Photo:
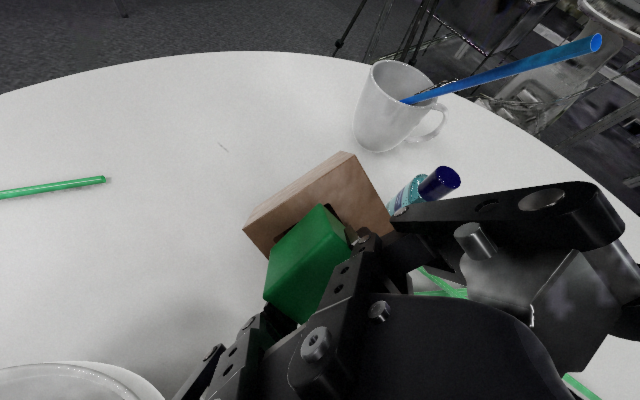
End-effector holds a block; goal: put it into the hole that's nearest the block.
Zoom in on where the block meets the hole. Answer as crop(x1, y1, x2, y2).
crop(250, 190, 400, 340)
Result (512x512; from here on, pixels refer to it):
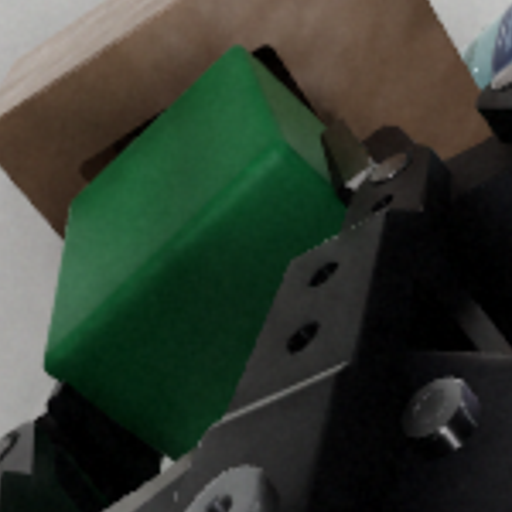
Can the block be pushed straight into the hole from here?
No. Roll the block 11° clockwise, as seen from its tail end. Shift the block 3.1 mm away from the camera. Then push it straight in.
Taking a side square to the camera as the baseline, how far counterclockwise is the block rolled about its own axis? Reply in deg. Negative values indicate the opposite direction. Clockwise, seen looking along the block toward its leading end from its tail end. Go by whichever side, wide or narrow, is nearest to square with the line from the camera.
31
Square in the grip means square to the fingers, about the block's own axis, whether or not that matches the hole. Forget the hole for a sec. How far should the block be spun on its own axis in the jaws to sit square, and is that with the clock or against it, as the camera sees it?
7 degrees with the clock
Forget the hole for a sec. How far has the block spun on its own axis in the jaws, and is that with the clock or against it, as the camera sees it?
7 degrees against the clock
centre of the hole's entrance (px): (234, 190)
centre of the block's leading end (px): (233, 194)
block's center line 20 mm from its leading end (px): (246, 245)
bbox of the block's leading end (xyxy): [67, 38, 389, 331]
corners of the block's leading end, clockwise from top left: (67, 202), (236, 38), (389, 186), (230, 331)
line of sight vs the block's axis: 30°
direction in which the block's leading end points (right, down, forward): [-0.13, -0.28, 0.95]
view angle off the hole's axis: 29°
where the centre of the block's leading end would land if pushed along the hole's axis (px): (229, 178)
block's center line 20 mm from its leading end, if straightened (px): (244, 245)
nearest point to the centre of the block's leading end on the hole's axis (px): (237, 206)
